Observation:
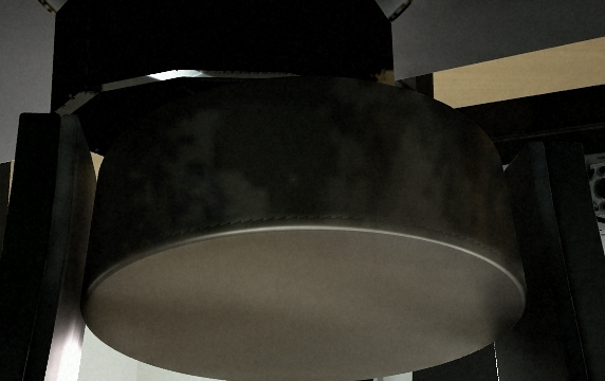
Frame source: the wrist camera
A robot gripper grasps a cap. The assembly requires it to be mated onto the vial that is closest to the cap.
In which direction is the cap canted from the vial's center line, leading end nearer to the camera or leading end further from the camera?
further
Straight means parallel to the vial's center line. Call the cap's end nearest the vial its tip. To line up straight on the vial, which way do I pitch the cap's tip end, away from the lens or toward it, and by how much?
Toward the lens, 17°
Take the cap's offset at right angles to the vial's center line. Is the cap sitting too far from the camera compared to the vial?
No
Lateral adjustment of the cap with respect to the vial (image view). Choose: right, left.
Left
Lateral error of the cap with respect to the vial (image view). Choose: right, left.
Right
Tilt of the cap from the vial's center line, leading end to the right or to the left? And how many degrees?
right, 1°
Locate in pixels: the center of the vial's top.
(226, 133)
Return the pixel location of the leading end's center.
(299, 200)
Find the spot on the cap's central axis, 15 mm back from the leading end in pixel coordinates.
(302, 302)
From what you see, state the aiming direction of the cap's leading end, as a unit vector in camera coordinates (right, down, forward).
[-0.01, -0.87, 0.50]
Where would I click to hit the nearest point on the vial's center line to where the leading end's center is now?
(225, 204)
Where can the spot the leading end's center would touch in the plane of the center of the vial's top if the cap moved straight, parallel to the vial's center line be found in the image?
(298, 127)
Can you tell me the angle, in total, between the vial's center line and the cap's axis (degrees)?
17°
